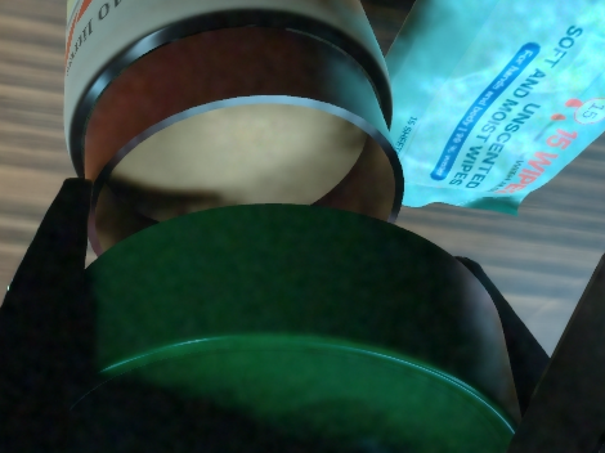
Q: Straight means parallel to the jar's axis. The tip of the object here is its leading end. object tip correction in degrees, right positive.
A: -8.9
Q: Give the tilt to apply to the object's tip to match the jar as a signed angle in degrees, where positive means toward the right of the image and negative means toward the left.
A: -8.9°
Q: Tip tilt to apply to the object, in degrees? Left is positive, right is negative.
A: +8.9°
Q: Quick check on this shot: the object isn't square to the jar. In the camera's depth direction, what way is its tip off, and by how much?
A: Away from the camera, 5.6°
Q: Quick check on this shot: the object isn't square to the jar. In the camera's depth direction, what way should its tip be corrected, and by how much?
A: Toward the camera, 5.6°
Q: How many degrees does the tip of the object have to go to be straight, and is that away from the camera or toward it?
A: 5.6°, toward the camera
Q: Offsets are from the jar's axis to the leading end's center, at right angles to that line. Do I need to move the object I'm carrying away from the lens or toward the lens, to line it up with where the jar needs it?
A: I need to move it away from the lens.
